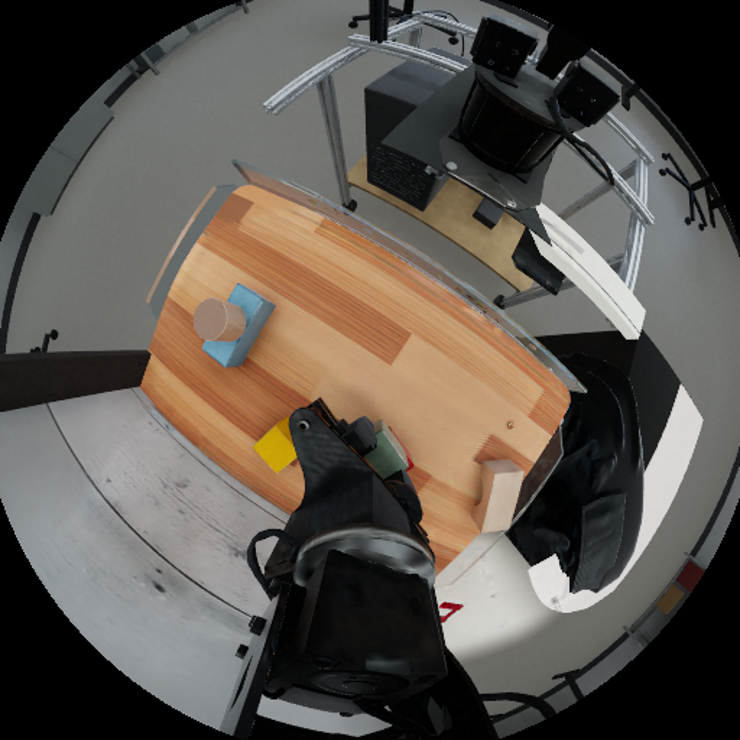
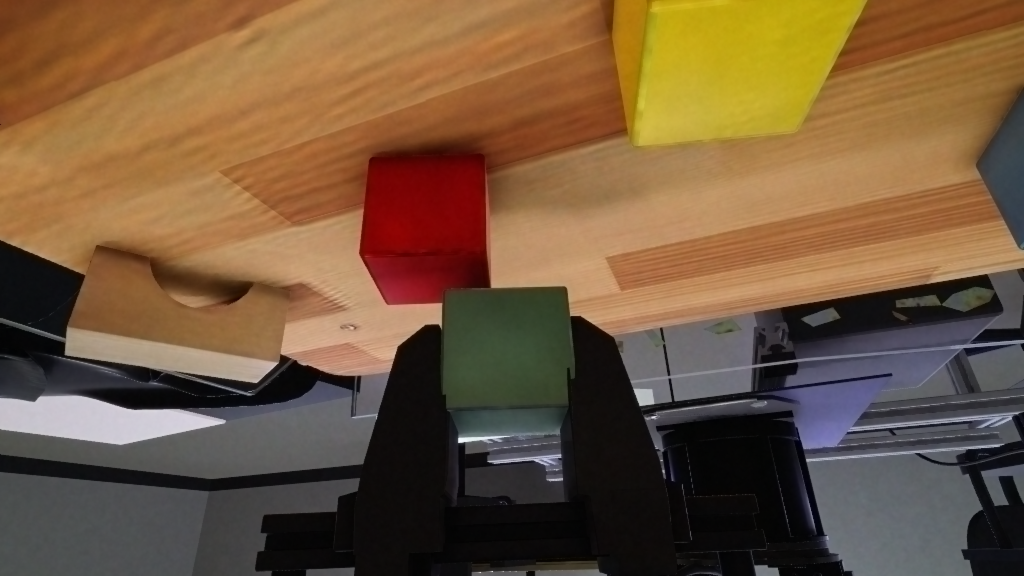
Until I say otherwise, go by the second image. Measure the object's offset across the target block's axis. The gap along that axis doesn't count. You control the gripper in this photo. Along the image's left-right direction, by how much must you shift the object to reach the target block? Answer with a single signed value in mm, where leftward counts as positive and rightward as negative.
+18.9 mm
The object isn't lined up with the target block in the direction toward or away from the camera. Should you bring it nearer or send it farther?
Nearer
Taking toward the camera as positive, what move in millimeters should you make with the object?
1.1 mm
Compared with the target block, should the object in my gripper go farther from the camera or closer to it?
It should go closer to the camera.
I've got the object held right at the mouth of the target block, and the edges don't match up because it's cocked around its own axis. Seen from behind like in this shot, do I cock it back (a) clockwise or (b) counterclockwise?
b
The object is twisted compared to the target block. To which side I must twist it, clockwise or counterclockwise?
Counterclockwise
